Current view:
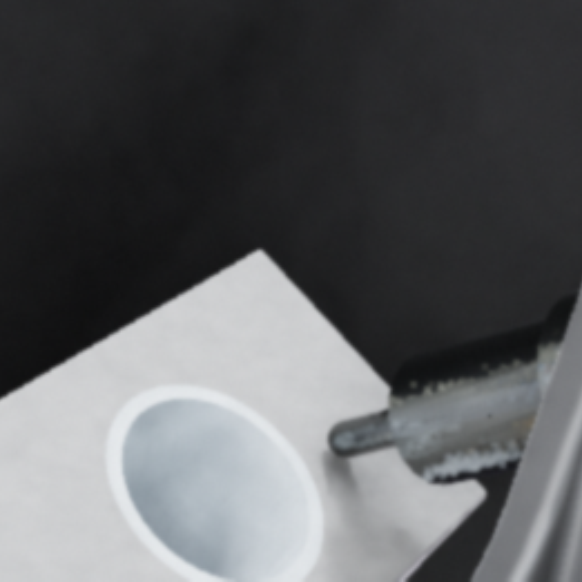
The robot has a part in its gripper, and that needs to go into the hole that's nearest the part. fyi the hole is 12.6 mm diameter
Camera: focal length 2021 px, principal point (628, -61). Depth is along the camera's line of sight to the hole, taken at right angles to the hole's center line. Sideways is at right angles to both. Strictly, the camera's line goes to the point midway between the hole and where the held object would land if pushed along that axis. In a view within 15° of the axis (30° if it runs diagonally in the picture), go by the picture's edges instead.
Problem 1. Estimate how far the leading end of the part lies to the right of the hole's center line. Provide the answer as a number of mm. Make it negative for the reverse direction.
3.3
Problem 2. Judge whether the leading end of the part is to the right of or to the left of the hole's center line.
Right
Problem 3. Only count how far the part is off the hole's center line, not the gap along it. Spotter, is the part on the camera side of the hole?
No
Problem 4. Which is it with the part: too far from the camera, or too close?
Too far from the camera, 9.1 mm.
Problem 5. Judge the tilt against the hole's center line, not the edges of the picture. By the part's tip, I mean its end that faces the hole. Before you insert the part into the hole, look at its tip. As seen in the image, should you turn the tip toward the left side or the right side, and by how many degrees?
The right side, 22 degrees
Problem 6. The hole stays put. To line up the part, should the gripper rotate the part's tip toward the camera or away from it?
Rotate the tip 15° toward the camera.
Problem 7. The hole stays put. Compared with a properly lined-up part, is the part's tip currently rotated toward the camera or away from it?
The tip is rotated 15° away from the camera.
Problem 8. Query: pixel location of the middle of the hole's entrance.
(218, 487)
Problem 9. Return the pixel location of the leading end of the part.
(333, 441)
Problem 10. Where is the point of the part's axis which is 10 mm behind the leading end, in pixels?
(446, 414)
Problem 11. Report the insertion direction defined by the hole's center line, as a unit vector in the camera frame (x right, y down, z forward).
[-0.61, 0.69, 0.39]
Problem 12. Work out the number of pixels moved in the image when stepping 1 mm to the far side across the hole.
12.0
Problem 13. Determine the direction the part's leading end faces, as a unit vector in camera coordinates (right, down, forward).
[-0.76, 0.31, 0.58]
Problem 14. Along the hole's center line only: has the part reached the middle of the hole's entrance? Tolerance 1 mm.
Yes
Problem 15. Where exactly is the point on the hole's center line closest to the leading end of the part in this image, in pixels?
(225, 479)
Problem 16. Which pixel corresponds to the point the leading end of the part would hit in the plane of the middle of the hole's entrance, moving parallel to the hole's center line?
(326, 449)
